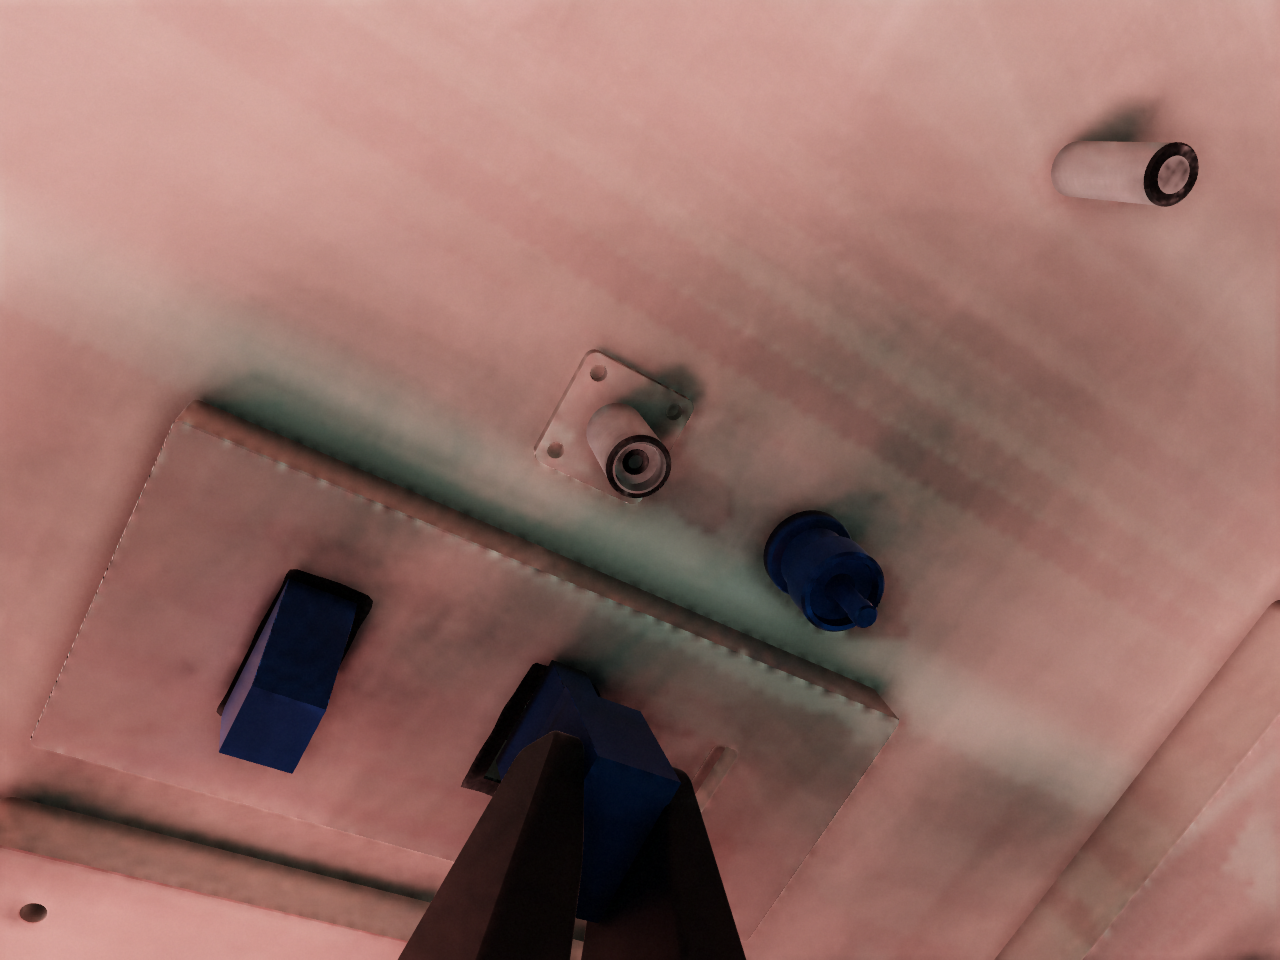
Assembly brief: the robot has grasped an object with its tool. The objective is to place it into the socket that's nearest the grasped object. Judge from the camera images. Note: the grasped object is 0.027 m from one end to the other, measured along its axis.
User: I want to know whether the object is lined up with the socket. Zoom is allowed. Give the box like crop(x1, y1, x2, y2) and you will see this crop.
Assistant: crop(300, 570, 690, 960)
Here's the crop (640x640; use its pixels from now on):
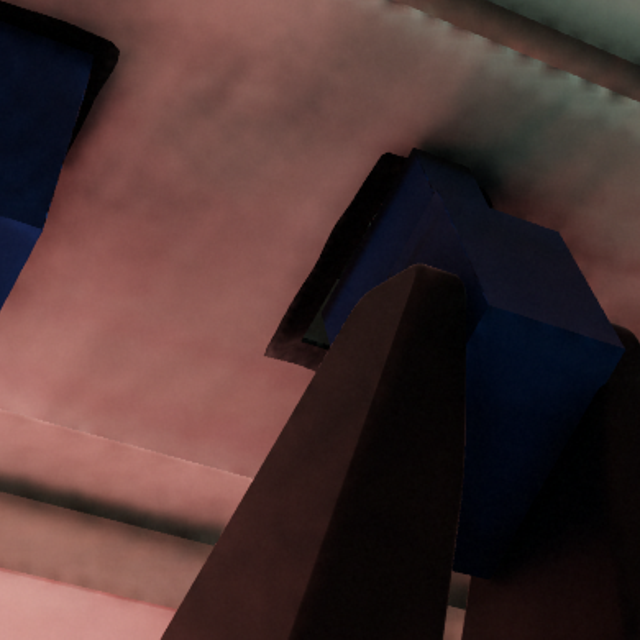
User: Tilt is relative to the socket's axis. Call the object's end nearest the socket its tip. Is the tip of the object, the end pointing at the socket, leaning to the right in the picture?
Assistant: No
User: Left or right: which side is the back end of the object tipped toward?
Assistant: Right
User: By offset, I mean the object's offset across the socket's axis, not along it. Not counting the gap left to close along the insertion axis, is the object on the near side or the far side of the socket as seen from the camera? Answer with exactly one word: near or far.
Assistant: near
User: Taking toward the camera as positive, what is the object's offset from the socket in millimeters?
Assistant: 3.7 mm
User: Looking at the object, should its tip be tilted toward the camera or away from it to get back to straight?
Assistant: toward
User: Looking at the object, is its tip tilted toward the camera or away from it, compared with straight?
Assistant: away
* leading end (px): (410, 245)
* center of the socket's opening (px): (395, 277)
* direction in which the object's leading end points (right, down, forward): [-0.30, -0.30, 0.90]
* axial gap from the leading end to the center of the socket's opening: 0.10 cm
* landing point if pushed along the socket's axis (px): (408, 239)
